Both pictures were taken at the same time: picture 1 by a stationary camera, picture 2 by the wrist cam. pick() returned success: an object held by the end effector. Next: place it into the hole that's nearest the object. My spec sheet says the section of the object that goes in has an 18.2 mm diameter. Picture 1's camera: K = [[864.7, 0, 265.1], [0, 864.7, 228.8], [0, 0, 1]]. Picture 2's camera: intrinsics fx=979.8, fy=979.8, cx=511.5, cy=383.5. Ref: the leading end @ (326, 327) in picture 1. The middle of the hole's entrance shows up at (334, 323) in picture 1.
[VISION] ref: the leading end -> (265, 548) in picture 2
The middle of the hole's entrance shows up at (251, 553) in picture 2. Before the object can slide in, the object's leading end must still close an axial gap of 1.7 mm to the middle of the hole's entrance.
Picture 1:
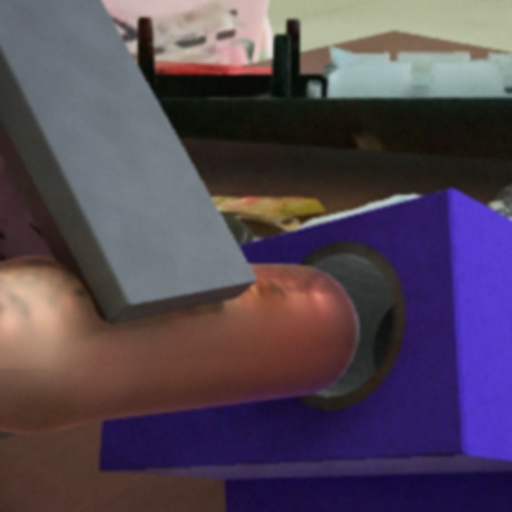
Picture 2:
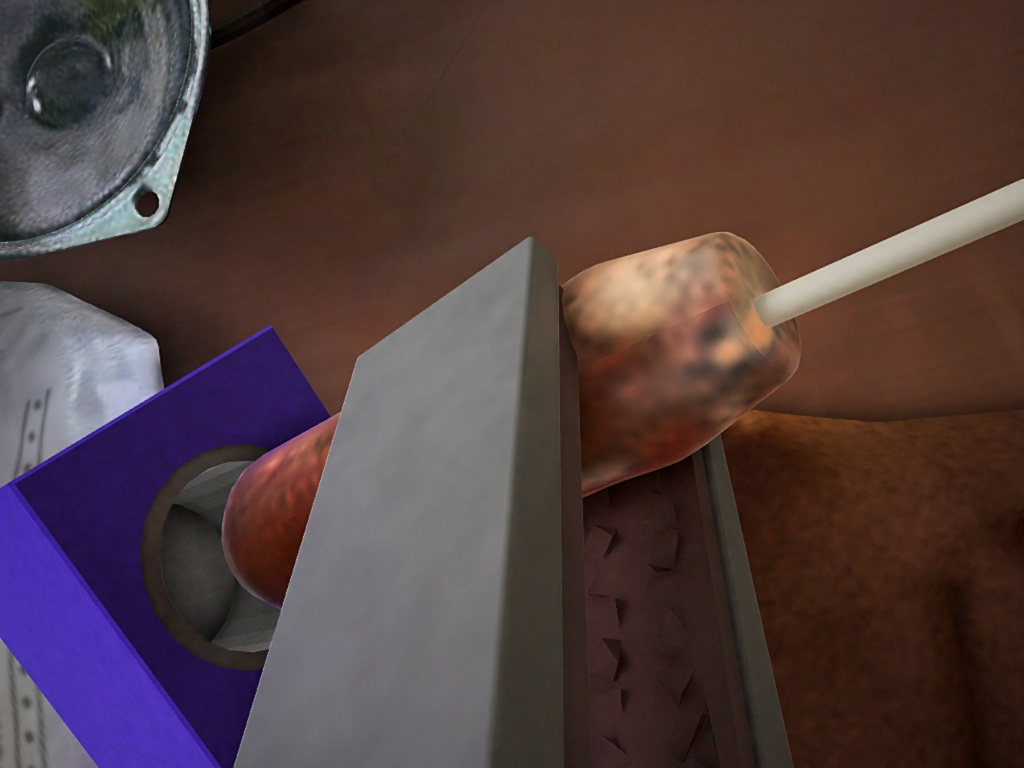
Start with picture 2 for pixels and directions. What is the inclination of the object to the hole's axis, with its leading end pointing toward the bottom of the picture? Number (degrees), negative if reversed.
6
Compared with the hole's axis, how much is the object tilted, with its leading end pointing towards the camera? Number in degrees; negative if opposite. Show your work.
If it were straight, the object would be seen about 30° from end-on
It's seen about 41° from end-on
Its back end leans 41 - 30 = 11° further from the camera, so its leading end points nearer to the camera
Answer: 11
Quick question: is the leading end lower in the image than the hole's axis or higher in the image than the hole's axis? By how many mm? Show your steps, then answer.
Leading end at (265, 548), hole at (251, 553)
Gap along the axis ≈ 1.7 mm
Pushed straight in, it lands at (257, 550)
Its miss has a component of 1.3 px toward the top of the picture
Scale that way ≈ 8.92 px/mm
Offset = 1.3 / 8.92 = 0.1 mm
Answer: 0.1 mm higher
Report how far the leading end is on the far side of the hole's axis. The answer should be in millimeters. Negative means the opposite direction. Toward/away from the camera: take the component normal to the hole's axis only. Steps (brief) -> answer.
Picture 2: leading end at (265, 548), hole at (251, 553)
Picture 1: leading end at (326, 327), hole at (334, 323)
Let g be the gap along the axis, d the offset away from picture 2's camera, and s the offset downward in picture 2
s ≈ -0.1 mm
In picture 2 it looks 1.6 mm out along the axis: 0.49 g + 0.87 d = 1.6
In picture 1 it looks 1.0 mm out along the axis: 0.64 g + 0.01 d + 0.77 s = 1.0
Solving: g = 1.7 mm, d = 0.9 mm
Answer: 0.9
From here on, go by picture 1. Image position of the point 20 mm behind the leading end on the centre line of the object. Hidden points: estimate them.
(235, 334)
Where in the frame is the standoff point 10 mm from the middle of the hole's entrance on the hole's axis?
(290, 311)
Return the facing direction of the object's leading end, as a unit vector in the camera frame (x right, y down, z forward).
[0.64, 0.04, 0.77]
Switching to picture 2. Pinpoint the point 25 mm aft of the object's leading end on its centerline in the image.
(423, 472)
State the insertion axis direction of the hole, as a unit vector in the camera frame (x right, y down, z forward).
[-0.67, 0.27, 0.69]
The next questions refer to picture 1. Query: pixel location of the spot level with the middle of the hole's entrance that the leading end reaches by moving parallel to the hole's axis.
(333, 329)
